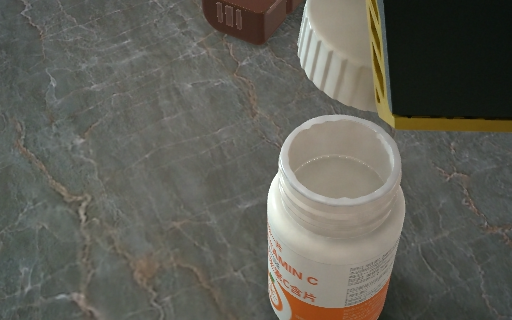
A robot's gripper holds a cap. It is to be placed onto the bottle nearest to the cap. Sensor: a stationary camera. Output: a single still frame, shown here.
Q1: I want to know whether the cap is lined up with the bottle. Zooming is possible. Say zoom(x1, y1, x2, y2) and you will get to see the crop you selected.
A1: zoom(210, 0, 490, 280)
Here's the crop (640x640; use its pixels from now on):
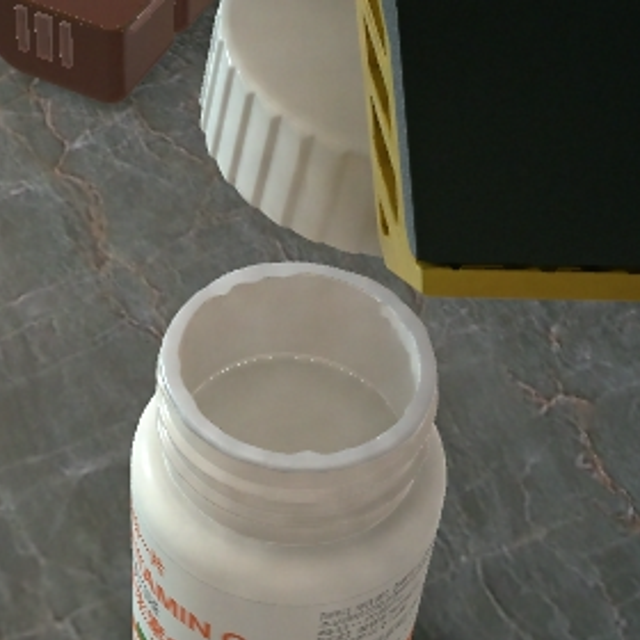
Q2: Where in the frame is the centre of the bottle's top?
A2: (298, 359)
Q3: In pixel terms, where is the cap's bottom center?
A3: (373, 125)
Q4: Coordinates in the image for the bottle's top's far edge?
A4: (312, 259)
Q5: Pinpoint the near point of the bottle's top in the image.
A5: (284, 469)
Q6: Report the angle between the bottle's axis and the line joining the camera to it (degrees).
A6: 41°
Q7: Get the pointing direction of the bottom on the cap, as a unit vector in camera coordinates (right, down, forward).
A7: [-0.08, 0.60, 0.80]
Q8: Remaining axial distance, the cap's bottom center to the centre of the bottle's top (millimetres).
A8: 31 mm
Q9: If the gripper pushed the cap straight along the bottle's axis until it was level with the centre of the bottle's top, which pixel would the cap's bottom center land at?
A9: (348, 301)
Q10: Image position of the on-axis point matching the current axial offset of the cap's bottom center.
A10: (317, 184)
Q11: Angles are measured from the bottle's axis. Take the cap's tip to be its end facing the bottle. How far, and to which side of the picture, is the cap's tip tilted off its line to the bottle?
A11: 6° to the left
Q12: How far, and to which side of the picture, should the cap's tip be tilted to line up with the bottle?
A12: 6° to the right
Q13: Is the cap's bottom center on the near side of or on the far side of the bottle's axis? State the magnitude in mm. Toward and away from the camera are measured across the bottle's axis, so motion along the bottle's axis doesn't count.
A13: Far side, 11 mm
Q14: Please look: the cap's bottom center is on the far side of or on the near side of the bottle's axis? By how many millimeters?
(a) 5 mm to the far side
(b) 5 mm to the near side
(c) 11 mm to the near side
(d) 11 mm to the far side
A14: d
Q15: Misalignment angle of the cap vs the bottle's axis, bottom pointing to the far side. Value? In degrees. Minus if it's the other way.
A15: 3
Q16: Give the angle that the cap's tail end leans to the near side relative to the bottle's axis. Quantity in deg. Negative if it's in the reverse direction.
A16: 3
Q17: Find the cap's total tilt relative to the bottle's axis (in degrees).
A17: 7°
